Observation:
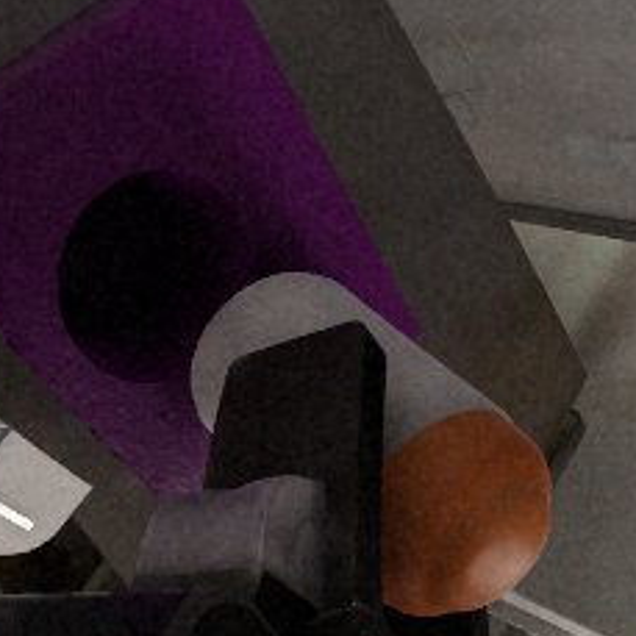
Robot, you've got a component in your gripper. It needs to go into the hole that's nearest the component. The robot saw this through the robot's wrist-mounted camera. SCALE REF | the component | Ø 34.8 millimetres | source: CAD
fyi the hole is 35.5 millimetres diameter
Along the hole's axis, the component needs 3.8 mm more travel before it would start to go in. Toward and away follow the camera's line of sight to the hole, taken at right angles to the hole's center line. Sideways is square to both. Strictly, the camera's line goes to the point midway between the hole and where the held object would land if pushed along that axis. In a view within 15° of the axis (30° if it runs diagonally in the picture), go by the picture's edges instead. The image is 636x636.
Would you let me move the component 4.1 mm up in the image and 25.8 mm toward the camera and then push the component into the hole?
Not yet. Swing the component's back end 12 degrees up in the image and 3 degrees away from the camera, pivoting on its leading end. Then make that move, and slide it straight in.
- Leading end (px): [275, 357]
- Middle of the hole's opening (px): [160, 279]
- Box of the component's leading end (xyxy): [188, 271, 353, 436]
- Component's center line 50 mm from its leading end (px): [457, 520]
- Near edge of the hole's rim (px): [69, 232]
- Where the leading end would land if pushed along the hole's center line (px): [263, 352]
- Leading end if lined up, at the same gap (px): [171, 283]
